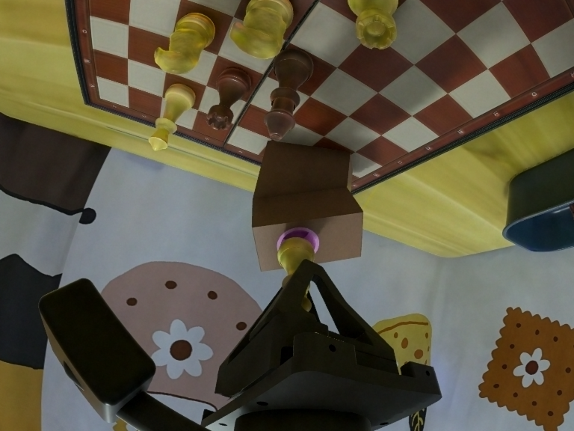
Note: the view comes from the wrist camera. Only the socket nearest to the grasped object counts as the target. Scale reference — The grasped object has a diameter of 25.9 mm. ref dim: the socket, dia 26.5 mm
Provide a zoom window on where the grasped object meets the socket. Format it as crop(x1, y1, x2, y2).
crop(250, 210, 350, 310)
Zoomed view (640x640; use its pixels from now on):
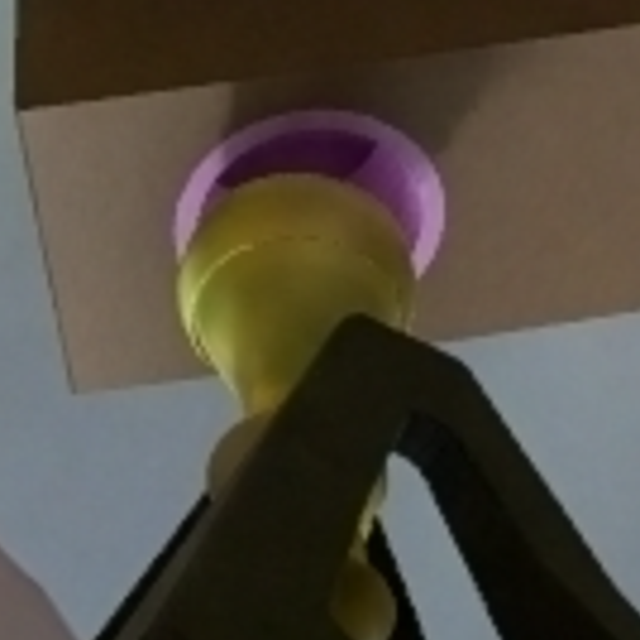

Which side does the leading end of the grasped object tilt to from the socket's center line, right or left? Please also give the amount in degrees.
right, 7°

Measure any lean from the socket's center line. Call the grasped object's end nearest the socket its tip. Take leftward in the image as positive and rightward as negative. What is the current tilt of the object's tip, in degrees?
-7°

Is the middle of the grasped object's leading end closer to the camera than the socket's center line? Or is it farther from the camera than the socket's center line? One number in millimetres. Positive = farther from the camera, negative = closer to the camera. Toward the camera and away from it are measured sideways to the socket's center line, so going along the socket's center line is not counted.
-3
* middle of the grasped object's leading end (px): [297, 261]
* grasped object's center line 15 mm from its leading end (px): [297, 350]
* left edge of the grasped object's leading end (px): [186, 277]
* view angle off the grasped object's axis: 38°
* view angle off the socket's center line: 36°
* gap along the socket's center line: 10 mm
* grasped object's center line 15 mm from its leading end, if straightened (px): [315, 348]
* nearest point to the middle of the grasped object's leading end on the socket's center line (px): [322, 278]
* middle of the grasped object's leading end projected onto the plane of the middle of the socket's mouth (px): [286, 209]
